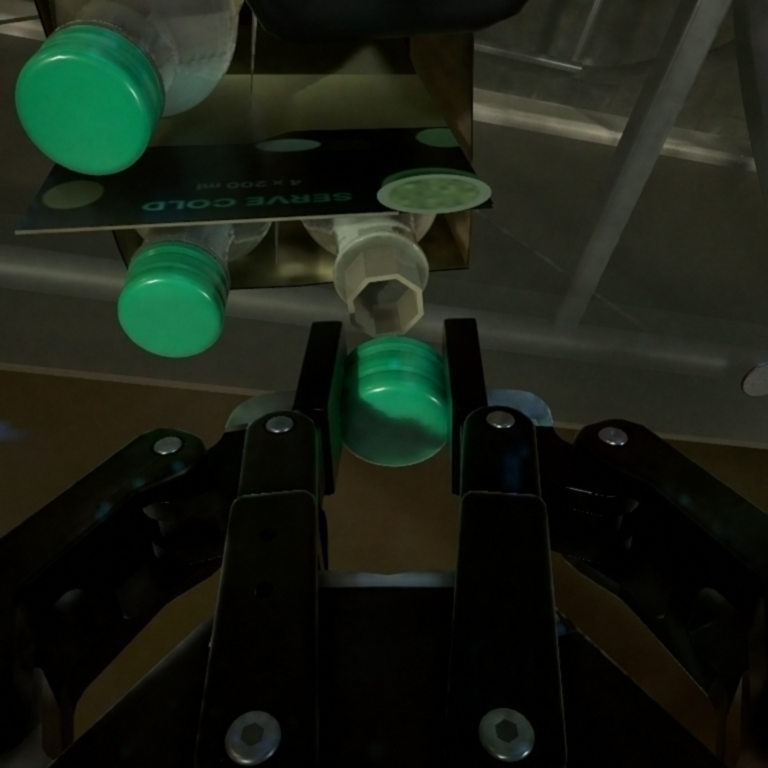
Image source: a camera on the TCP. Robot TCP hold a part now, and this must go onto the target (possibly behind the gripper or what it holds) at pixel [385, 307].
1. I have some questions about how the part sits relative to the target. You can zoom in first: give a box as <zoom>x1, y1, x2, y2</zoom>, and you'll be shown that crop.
<zoom>300, 210, 580, 490</zoom>
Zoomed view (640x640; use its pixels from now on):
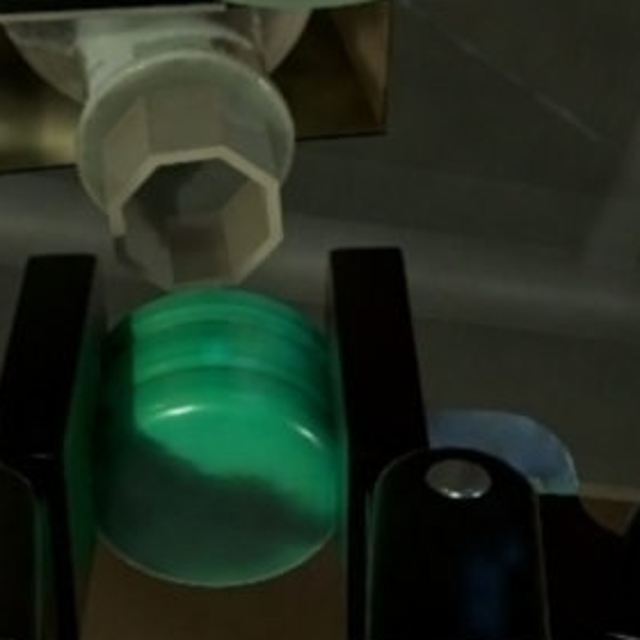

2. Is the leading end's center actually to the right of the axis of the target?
no

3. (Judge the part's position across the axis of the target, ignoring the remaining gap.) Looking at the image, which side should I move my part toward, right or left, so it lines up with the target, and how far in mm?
Right, 1 mm

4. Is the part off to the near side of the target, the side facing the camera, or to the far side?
far

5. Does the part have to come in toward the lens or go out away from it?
in
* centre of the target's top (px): (196, 222)
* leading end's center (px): (214, 386)
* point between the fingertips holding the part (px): (215, 343)
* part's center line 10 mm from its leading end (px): (214, 454)
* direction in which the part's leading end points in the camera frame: [0.01, -0.66, 0.75]

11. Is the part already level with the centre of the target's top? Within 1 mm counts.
no
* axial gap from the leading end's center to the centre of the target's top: 25 mm
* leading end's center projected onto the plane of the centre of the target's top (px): (193, 243)
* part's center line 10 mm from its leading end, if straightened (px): (225, 454)
